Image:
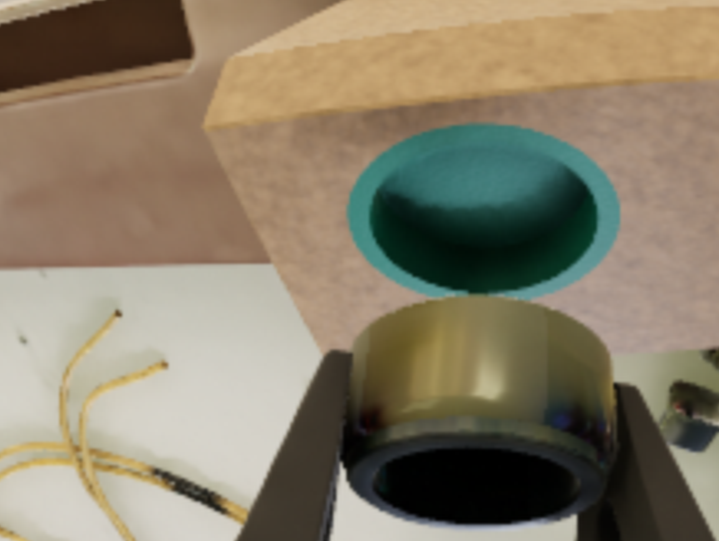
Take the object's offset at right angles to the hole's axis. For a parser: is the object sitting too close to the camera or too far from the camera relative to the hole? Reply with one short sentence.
It is too close to the camera.

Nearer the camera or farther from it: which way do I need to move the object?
Farther from it.

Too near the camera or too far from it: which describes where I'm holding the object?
Too near the camera.
